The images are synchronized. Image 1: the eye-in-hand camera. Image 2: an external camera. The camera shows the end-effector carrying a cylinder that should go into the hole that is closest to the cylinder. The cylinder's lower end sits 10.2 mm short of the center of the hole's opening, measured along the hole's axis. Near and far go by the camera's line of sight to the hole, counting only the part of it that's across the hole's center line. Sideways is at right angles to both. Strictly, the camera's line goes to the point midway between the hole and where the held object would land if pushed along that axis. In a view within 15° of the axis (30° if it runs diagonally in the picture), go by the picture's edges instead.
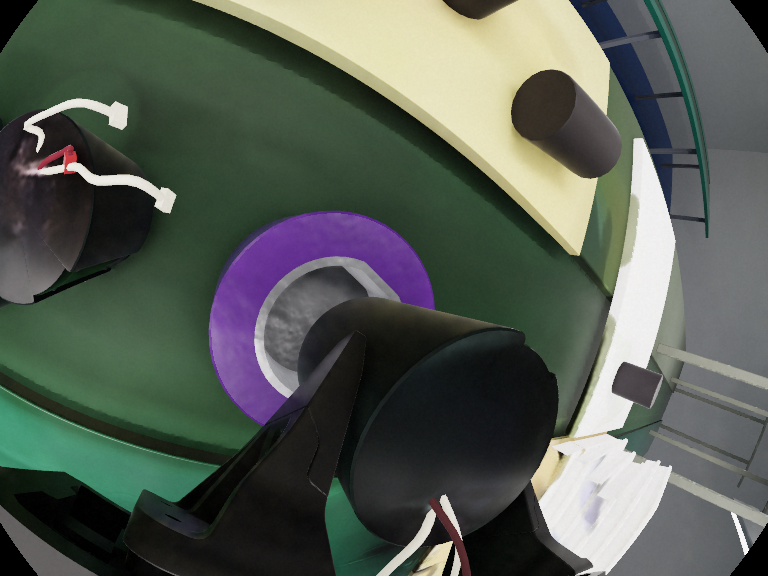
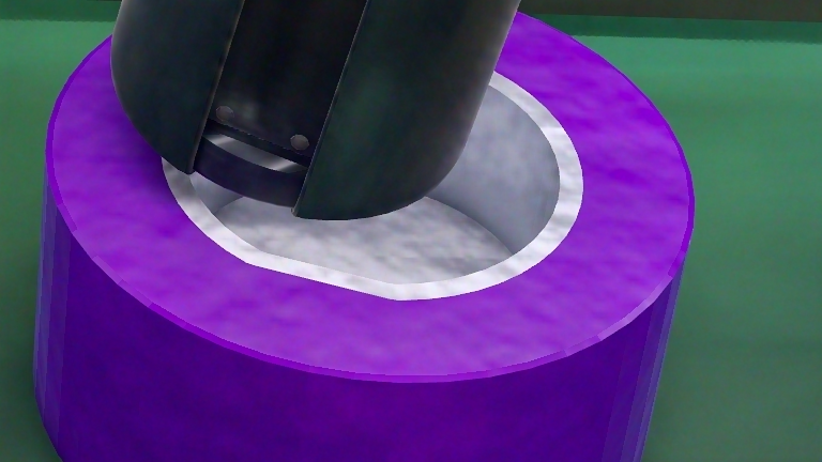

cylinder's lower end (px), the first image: [365, 364]
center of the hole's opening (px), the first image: [335, 337]
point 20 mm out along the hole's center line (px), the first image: [348, 350]
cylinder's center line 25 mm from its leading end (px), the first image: [382, 379]
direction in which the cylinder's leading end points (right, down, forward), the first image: [-0.38, -0.05, 0.92]
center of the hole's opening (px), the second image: [373, 161]
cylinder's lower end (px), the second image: [286, 96]
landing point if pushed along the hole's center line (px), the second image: [282, 134]
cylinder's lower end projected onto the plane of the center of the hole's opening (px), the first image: [358, 357]
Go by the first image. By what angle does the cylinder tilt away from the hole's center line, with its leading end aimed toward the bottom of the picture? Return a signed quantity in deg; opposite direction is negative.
1
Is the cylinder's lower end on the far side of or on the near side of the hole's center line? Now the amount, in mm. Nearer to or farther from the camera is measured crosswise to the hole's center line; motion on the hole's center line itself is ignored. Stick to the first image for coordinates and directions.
20.3 mm to the far side
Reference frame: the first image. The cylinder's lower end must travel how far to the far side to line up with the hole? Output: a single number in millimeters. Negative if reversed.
-20.3
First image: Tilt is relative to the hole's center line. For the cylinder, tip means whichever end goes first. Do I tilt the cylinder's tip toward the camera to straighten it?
Yes.
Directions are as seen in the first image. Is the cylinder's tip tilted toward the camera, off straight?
No.
